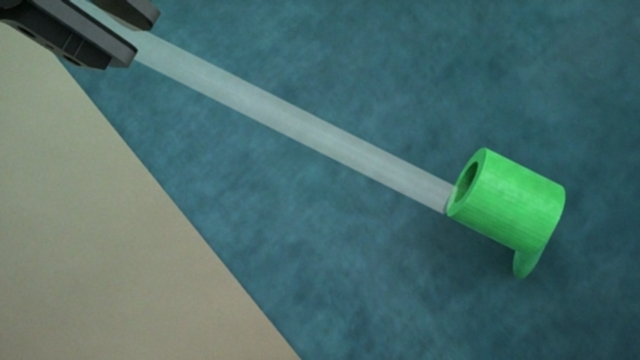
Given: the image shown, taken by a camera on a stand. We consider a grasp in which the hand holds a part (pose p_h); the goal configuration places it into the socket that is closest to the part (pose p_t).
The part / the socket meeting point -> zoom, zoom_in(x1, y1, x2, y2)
zoom_in(350, 90, 540, 280)
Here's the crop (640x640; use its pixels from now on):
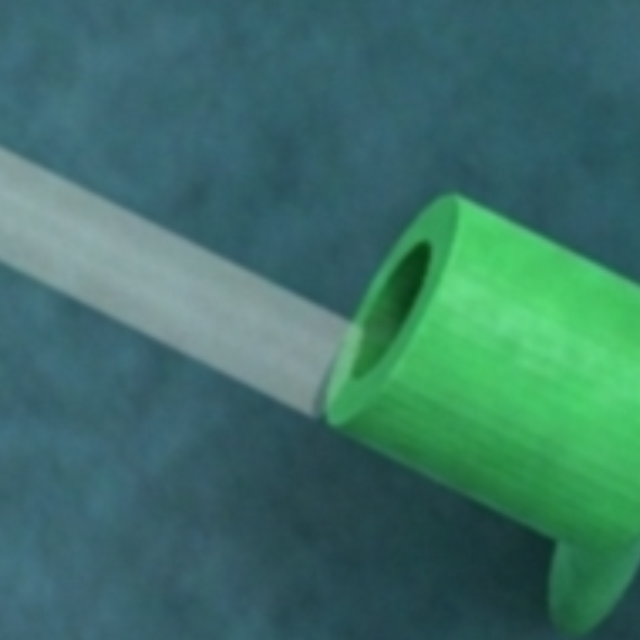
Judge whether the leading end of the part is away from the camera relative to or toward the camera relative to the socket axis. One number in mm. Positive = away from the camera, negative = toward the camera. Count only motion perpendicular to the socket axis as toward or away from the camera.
2
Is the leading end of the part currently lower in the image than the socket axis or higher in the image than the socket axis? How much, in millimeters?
Lower, 8 mm
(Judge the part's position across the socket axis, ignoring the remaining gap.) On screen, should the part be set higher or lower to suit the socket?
higher
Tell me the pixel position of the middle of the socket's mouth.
(390, 310)
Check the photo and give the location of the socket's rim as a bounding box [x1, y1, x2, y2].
[350, 240, 431, 379]
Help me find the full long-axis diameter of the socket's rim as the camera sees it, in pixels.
156 px
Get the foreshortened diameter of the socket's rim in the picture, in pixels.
37 px
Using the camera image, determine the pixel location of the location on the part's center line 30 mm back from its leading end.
(87, 247)
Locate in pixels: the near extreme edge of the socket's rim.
(408, 317)
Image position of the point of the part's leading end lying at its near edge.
(347, 378)
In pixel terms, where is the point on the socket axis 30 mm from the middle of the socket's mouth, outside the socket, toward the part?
(137, 183)
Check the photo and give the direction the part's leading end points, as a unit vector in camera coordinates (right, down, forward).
[0.89, 0.45, 0.02]
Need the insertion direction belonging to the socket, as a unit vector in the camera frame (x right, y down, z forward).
[0.89, 0.45, 0.02]
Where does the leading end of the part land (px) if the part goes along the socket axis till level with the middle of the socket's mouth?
(350, 379)
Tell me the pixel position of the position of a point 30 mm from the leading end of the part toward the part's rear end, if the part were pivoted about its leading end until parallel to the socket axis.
(87, 247)
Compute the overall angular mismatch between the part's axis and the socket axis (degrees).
0.5 deg
